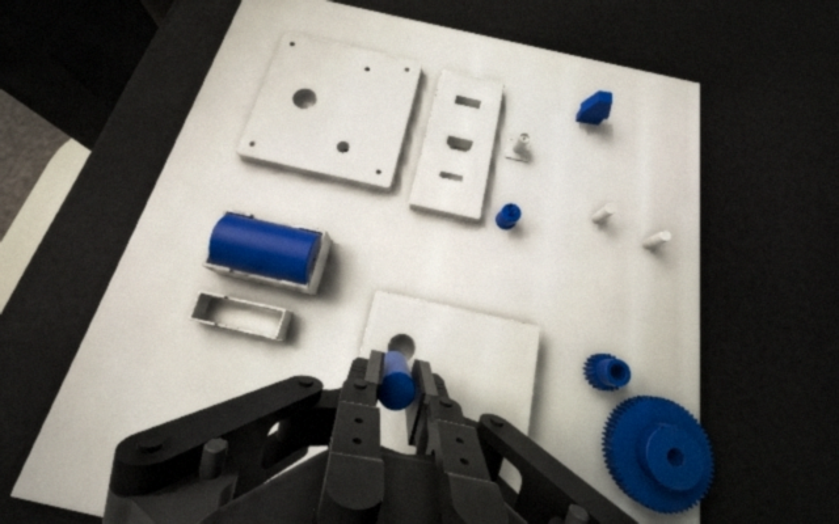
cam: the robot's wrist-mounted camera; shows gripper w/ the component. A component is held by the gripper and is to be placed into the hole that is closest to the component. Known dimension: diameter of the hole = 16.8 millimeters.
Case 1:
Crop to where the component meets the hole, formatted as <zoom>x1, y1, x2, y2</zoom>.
<zoom>310, 310, 450, 450</zoom>
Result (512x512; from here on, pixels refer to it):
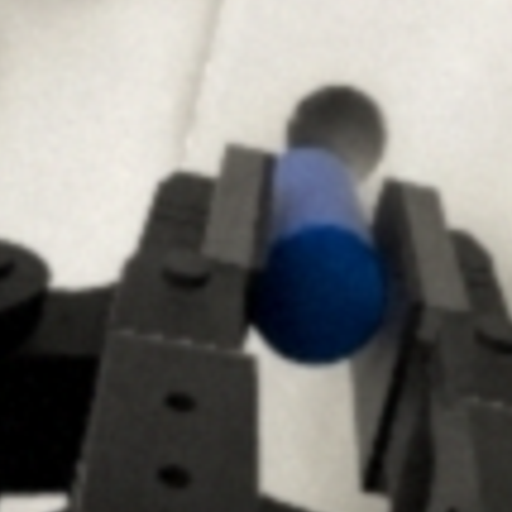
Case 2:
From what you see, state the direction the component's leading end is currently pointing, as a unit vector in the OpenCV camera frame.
[-0.10, 0.06, 0.99]
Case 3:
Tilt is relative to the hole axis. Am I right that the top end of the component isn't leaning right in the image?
No
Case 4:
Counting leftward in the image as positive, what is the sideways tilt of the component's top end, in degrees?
-3°
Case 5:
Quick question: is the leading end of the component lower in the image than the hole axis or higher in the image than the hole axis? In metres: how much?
Lower, 0.0098 m
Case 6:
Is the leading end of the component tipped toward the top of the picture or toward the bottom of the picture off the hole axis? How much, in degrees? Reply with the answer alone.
Up, 12°
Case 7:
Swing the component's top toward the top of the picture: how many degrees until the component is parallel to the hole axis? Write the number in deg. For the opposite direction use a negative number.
12
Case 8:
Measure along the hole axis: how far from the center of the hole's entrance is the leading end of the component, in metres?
Unclear from nearly end-on: probably 0.0000 to 0.0160 m. A look from the side would settle it.
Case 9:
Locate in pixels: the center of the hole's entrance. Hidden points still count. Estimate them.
x=337, y=138
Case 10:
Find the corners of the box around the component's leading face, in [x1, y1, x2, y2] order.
[251, 147, 358, 255]
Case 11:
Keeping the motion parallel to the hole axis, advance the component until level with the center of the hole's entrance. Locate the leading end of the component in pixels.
x=306, y=200
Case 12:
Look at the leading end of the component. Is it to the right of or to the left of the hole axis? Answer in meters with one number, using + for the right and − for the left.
-0.0050
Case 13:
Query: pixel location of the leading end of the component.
x=305, y=201
